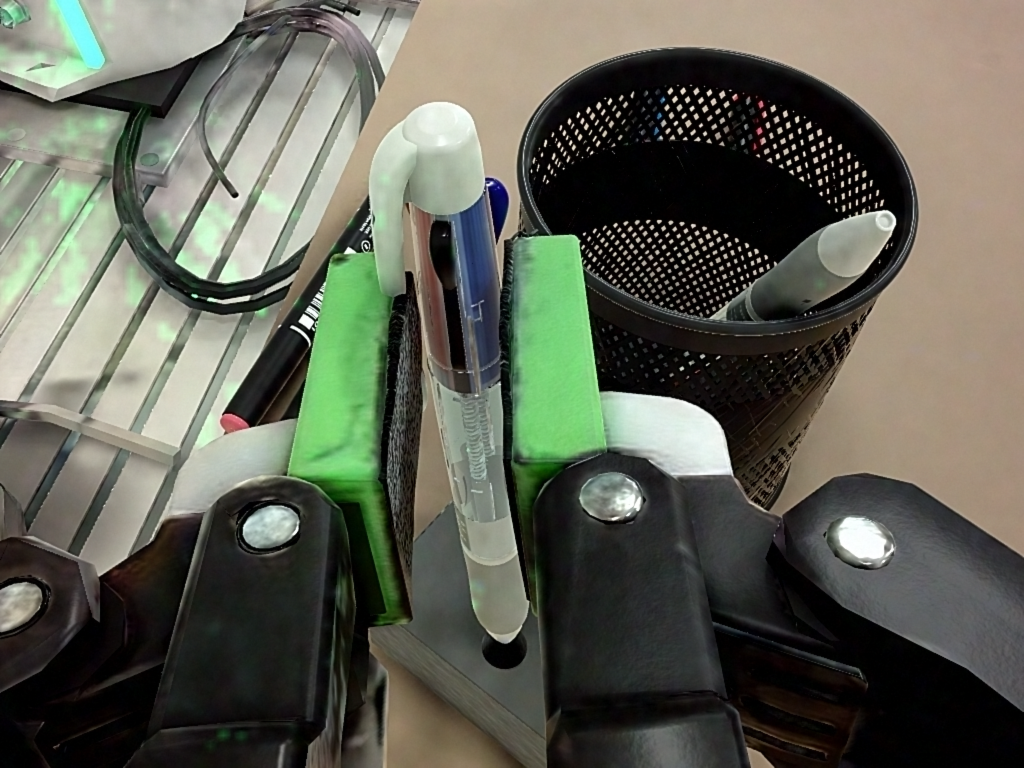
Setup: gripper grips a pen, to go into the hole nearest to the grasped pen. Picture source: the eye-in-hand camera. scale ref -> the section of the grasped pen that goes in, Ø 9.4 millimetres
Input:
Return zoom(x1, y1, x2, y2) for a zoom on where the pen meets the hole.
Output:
zoom(440, 560, 580, 700)
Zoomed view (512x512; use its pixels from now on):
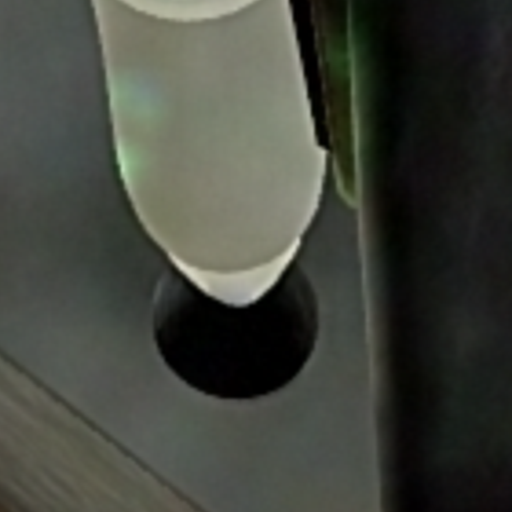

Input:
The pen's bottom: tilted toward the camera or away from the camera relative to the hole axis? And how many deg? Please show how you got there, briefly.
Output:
If it were straight, the pen would be seen about 21° from end-on
It's seen about 19° from end-on
Its tail end leans 21 - 19 = 2° toward the camera, so its bottom points away from the camera
So: Away, 2°

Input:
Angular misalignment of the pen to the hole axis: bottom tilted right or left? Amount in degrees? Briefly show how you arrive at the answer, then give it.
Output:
Bottom at [238, 278]
30 mm back along its center line: [213, 84]
If it were straight, that would be at [260, 64]
The difference has a component of 45.0 px left
At about 19.56 px/mm, that's 45.0 / 19.56 = 2.3 mm
Its tail end leans asin(2.3 / 30) = 4° that way, so its bottom points right
So: Right, 4°

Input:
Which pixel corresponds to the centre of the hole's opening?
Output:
[235, 316]

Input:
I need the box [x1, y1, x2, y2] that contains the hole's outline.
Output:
[151, 236, 319, 399]

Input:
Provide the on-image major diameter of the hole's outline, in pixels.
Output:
168 px

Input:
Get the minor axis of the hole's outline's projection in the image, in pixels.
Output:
161 px

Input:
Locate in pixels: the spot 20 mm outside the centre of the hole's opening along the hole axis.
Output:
[249, 186]

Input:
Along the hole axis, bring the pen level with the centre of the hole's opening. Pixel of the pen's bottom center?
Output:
[234, 319]

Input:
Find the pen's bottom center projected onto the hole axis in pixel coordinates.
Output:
[239, 276]
